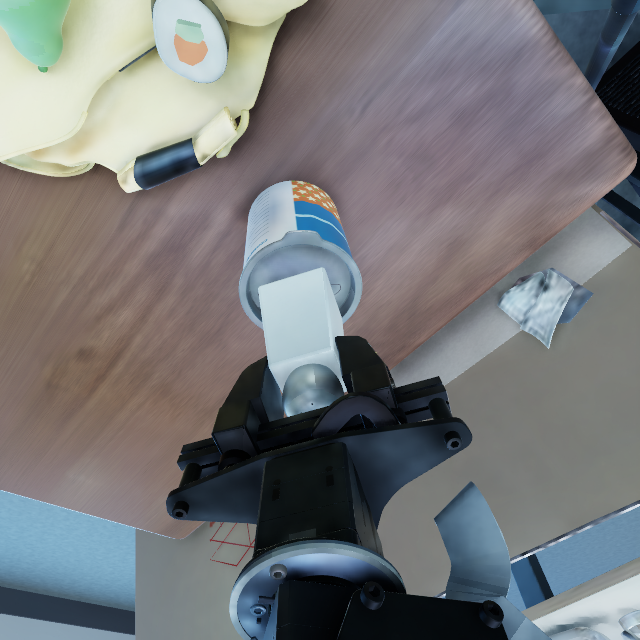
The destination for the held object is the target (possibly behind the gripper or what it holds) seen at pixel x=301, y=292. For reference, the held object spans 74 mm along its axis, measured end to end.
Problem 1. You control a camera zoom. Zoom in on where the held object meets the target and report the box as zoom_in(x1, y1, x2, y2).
zoom_in(160, 160, 400, 400)
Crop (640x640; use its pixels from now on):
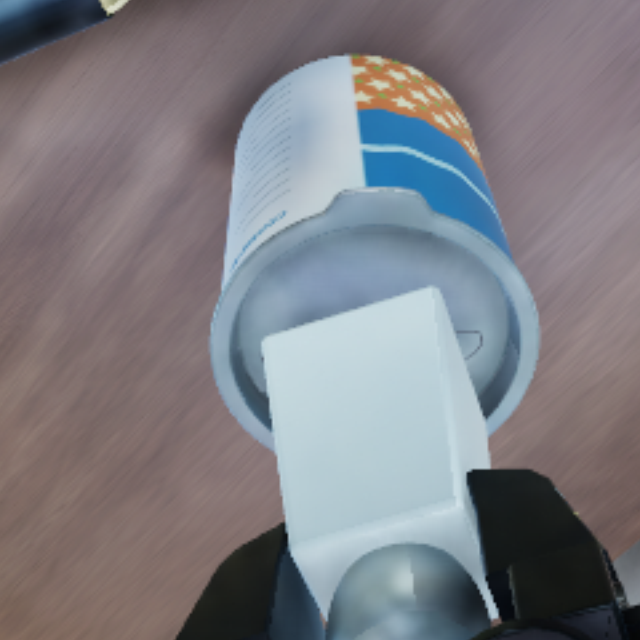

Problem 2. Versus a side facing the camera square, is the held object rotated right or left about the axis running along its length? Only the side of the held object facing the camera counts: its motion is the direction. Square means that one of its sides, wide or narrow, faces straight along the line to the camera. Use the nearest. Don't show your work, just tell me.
Left
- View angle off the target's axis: 35.3°

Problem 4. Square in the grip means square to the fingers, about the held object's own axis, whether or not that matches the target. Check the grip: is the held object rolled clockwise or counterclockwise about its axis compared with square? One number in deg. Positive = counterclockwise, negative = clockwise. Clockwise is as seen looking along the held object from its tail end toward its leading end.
0.3

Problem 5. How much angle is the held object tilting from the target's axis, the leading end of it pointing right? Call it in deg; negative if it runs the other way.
-1.2
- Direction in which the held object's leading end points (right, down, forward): [-0.10, -0.62, 0.78]

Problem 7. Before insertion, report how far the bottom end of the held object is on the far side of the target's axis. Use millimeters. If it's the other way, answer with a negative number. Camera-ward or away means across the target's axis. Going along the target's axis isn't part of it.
-1
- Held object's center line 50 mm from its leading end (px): [399, 565]
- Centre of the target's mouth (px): [376, 354]
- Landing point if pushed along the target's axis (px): [374, 352]
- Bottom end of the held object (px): [377, 382]
